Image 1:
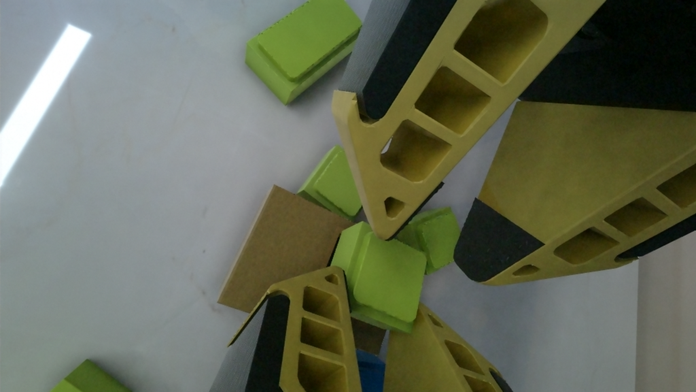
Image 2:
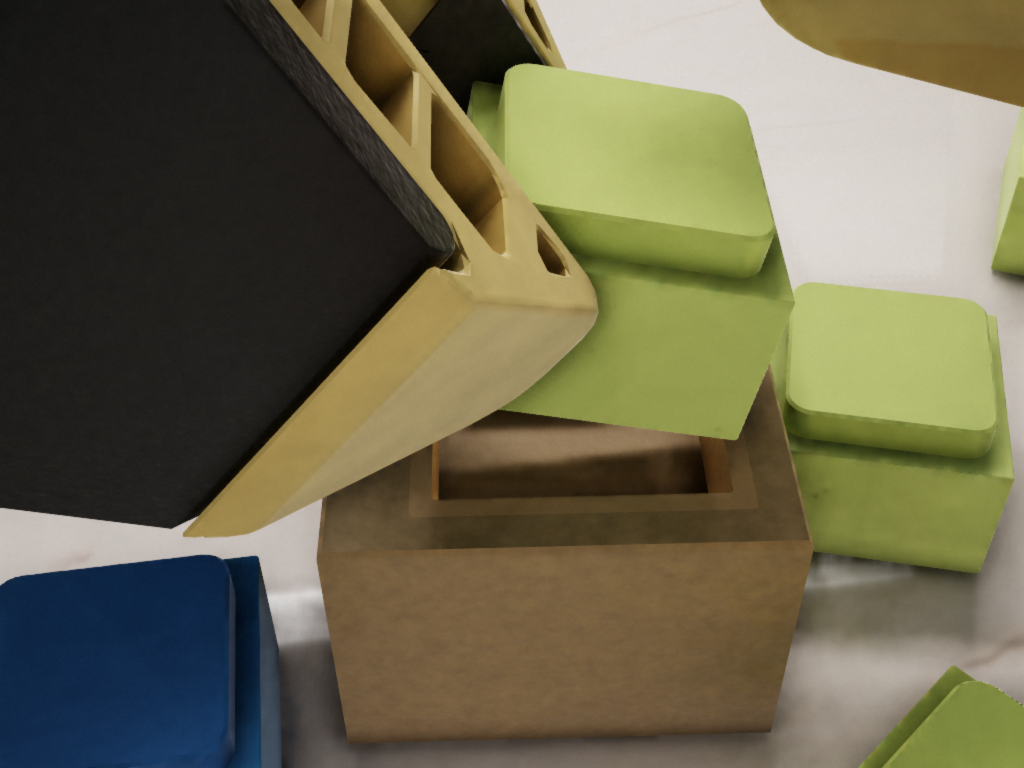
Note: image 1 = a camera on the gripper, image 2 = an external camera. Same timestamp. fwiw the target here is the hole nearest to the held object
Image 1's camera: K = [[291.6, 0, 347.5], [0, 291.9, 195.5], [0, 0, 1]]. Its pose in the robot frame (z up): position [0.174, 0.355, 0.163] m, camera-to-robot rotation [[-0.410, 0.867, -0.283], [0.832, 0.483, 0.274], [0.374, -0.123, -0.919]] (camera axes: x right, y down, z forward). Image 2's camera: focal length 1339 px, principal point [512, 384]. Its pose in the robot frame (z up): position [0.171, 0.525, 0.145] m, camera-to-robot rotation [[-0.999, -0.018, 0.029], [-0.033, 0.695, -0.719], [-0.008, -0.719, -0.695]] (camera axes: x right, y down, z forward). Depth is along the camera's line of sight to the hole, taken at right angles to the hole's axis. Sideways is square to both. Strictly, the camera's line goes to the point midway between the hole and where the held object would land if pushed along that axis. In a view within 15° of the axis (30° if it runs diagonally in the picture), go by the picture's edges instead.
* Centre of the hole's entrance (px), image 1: [357, 279]
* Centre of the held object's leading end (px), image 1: [362, 278]
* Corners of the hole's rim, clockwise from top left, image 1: [339, 232], [396, 258], [374, 325], [311, 302]
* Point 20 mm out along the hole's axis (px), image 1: [377, 286]
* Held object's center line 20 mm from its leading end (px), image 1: [387, 275]
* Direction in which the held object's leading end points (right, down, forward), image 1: [-0.42, 0.30, 0.86]
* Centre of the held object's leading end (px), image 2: [582, 323]
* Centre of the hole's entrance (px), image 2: [573, 390]
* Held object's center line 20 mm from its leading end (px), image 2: [625, 176]
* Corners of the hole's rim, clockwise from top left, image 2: [435, 302], [696, 296], [733, 492], [431, 499]
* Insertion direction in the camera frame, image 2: [0.01, 0.72, 0.69]
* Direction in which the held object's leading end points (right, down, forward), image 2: [-0.18, 0.72, 0.67]
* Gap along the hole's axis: 0.88 cm
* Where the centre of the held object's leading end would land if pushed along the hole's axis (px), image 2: [580, 379]
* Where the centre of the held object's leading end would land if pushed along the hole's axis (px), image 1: [354, 276]

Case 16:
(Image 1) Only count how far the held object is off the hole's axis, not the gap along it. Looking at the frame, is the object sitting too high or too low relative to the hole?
Too high

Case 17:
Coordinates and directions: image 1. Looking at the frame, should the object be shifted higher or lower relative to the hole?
Lower

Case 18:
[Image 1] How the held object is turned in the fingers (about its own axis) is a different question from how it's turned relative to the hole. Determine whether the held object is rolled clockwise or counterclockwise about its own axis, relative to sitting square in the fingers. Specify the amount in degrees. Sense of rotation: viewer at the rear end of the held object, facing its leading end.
Clockwise, 1°

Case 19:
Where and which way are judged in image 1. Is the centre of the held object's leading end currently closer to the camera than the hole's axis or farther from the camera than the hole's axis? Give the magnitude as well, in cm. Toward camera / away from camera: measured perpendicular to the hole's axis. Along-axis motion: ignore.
Closer, 0.17 cm

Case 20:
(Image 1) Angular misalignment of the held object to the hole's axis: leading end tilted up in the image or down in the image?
Down

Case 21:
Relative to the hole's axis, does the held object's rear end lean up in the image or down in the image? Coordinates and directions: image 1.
Up

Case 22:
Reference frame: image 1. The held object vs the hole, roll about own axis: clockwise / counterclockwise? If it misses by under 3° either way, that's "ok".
ok

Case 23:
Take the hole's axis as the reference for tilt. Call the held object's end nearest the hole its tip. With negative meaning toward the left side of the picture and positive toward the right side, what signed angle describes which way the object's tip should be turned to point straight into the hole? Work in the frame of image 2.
+11°

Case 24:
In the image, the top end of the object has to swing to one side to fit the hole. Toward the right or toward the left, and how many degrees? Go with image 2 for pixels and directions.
Toward the left, 11°
